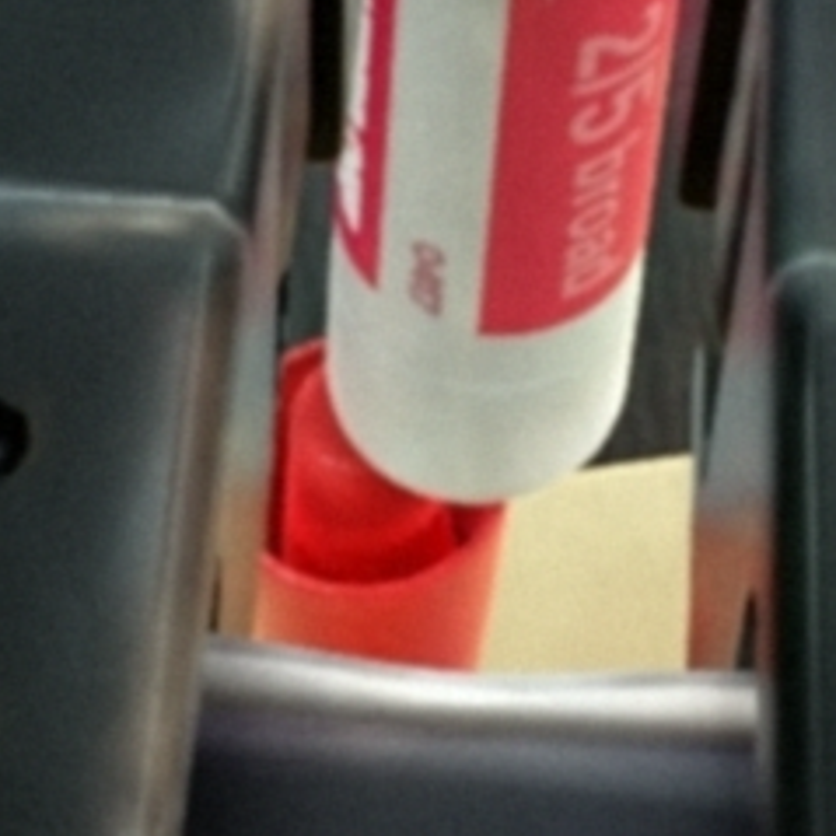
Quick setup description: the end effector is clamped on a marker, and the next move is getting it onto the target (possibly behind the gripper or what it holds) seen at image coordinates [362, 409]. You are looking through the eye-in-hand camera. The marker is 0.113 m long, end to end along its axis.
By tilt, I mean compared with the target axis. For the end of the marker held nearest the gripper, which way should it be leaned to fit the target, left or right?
left

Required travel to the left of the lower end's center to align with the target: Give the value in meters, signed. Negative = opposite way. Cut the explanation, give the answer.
0.007

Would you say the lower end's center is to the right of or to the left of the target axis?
Right

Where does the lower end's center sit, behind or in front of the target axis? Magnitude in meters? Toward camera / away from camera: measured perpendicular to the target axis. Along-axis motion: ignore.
0.001 m behind

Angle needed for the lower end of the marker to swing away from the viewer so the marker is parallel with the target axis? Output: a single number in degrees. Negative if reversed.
-1

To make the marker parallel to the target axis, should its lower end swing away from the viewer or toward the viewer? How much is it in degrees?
1° toward

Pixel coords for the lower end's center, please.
[475, 378]

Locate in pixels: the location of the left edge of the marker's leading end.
[326, 379]

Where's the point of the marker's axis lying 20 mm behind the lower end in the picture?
[494, 179]

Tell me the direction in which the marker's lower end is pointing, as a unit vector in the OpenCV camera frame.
[-0.10, 0.71, 0.69]

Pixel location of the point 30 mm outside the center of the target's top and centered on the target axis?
[350, 93]

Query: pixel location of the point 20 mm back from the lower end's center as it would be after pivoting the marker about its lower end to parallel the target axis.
[476, 173]

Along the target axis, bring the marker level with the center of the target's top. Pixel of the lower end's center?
[475, 393]

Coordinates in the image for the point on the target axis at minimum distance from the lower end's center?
[362, 394]
